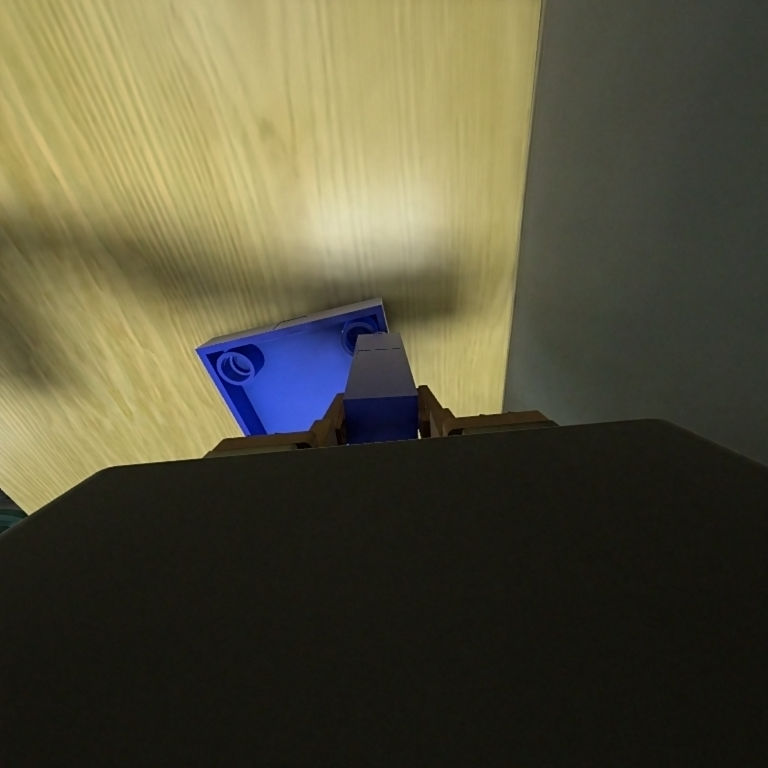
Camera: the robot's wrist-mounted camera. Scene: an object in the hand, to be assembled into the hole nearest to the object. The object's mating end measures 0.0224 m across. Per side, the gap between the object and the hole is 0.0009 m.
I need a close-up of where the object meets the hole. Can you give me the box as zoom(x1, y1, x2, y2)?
zoom(340, 300, 440, 400)
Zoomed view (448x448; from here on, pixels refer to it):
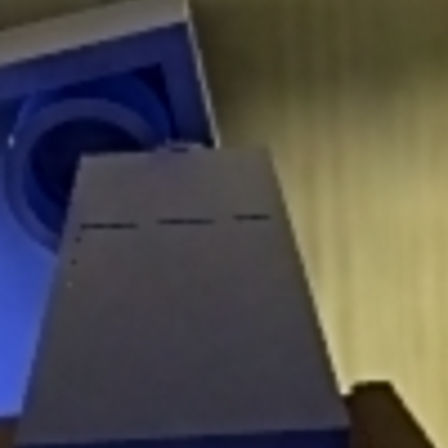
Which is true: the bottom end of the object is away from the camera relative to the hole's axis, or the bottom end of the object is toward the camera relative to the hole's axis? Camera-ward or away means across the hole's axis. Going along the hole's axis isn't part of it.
Toward
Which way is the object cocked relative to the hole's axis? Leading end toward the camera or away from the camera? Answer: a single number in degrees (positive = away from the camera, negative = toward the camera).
+3.4
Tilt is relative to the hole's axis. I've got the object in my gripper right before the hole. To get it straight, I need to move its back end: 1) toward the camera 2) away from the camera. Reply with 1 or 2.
2
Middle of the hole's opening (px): (88, 181)
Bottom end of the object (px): (178, 195)
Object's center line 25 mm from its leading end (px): (179, 239)
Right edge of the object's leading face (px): (235, 198)
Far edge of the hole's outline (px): (85, 243)
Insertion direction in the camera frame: [-0.03, -0.47, 0.88]
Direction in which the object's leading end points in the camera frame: [-0.02, -0.41, 0.91]
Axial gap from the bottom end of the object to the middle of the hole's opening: 9.7 mm
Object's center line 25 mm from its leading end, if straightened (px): (180, 247)
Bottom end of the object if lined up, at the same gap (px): (85, 199)
